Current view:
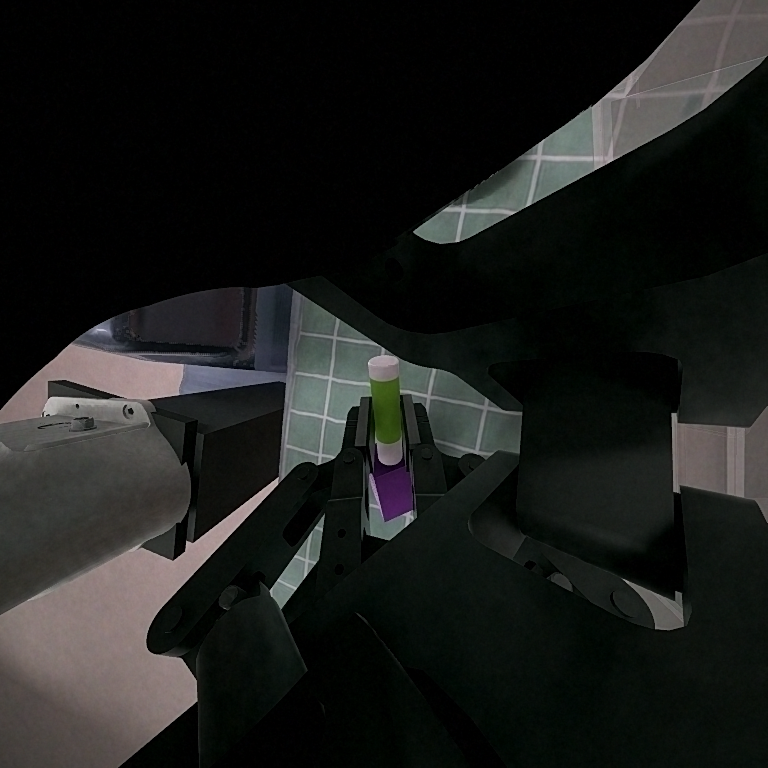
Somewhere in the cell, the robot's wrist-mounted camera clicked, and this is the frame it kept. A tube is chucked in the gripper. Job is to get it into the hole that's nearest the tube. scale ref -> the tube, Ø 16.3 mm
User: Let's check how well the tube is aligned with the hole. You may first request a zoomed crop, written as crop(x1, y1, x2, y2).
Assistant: crop(310, 370, 440, 500)
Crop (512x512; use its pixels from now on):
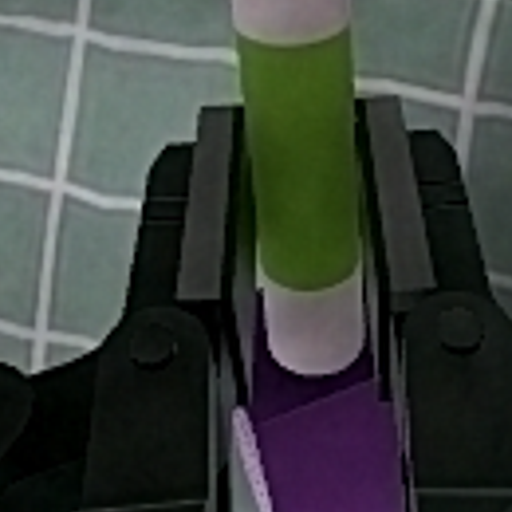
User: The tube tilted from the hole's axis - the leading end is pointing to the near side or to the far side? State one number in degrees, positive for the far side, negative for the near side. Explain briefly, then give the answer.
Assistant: If it were straight, the tube would be seen about 45° from end-on
It's seen about 45° from end-on
Its back end leans 45 - 45 = 0°
=> 0
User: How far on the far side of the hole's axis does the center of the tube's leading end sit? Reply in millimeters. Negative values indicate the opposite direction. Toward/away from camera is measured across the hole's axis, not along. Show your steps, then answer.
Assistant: Leading end at (316, 340), hole at (315, 327)
Gap along the axis ≈ 3.0 mm
Pushed straight in, it lands at (318, 353)
Its miss has a component of 26.5 px to the near side
Scale that way ≈ 4.19 px/mm
Offset = 26.5 / 4.19 = 6.3 mm
=> -6.3
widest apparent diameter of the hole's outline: 103 px
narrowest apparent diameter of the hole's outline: 74 px
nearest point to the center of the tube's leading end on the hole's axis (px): (313, 314)
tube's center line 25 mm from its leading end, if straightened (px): (294, 225)
